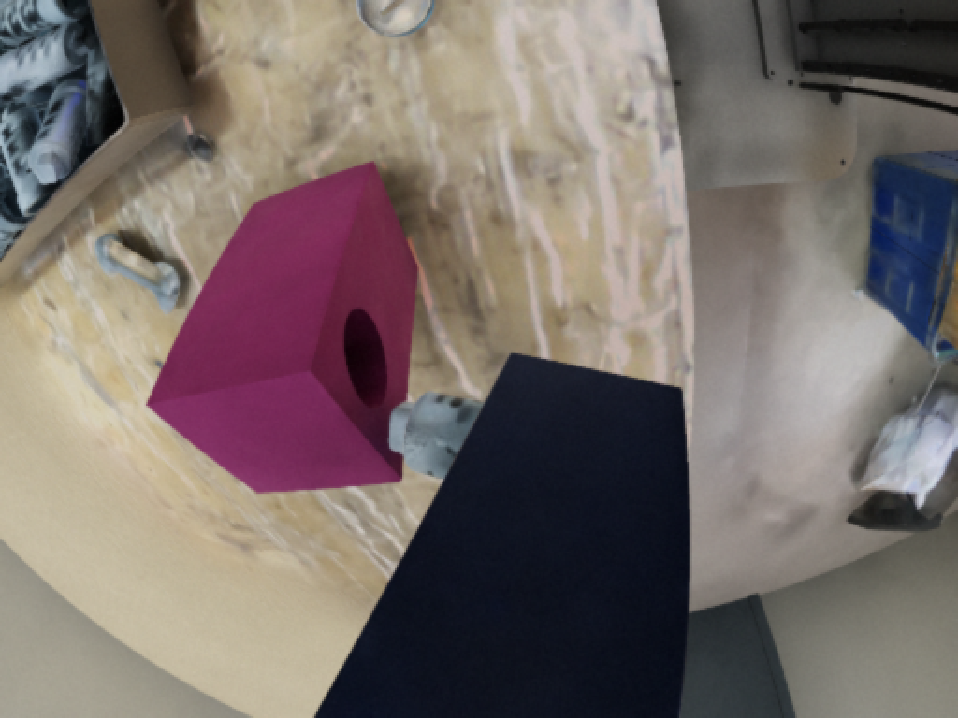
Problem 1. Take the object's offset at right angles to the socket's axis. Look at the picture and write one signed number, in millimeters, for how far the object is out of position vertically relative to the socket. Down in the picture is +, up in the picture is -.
+12 mm
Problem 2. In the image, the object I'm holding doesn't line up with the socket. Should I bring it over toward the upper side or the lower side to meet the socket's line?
upper
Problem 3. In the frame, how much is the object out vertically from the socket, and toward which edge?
12 mm, toward the bottom edge
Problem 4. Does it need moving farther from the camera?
No.
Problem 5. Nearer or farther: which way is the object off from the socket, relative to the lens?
Farther
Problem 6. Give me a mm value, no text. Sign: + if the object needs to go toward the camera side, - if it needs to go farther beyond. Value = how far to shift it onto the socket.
1
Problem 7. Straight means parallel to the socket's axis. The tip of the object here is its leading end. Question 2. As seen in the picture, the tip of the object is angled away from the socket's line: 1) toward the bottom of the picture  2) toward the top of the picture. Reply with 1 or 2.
2
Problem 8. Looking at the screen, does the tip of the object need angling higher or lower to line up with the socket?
Lower
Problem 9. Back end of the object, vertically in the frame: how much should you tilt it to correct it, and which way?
20°, up
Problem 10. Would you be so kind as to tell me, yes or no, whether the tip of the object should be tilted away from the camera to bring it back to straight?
No
